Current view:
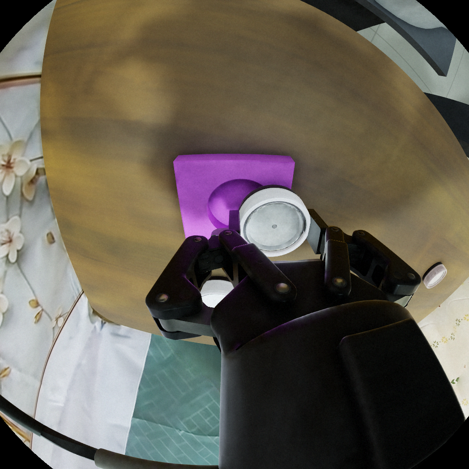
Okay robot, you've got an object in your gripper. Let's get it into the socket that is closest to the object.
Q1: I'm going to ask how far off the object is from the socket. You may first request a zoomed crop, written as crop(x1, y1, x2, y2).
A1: crop(150, 110, 360, 320)
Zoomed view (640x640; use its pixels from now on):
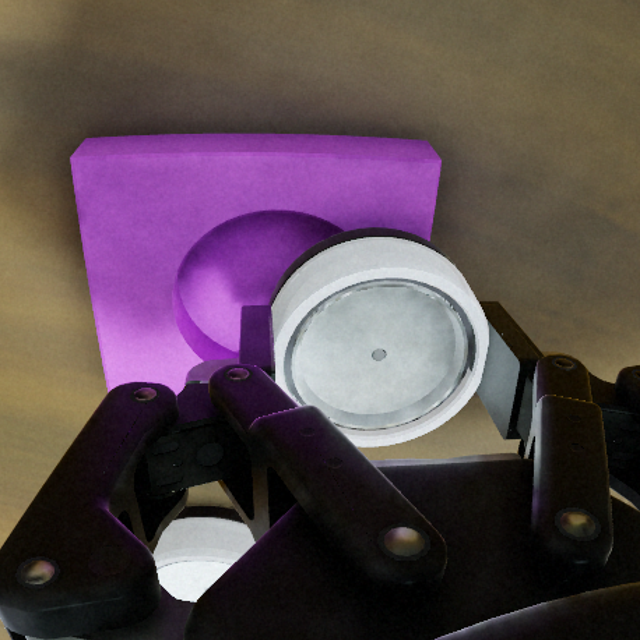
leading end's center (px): (368, 318)
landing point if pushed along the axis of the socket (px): (365, 305)
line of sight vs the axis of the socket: 32.6 degrees
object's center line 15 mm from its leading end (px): (377, 348)
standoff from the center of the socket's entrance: 7 mm
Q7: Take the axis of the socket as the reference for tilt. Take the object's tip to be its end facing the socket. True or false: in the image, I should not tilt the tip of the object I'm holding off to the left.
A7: True
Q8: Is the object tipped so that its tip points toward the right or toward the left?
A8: Its tip points toward the left.
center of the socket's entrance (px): (276, 305)
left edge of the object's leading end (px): (268, 333)
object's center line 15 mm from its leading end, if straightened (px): (375, 349)
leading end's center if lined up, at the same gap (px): (276, 318)
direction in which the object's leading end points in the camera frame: [-0.01, -0.62, 0.79]
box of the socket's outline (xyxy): [172, 210, 379, 385]
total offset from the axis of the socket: 26 mm
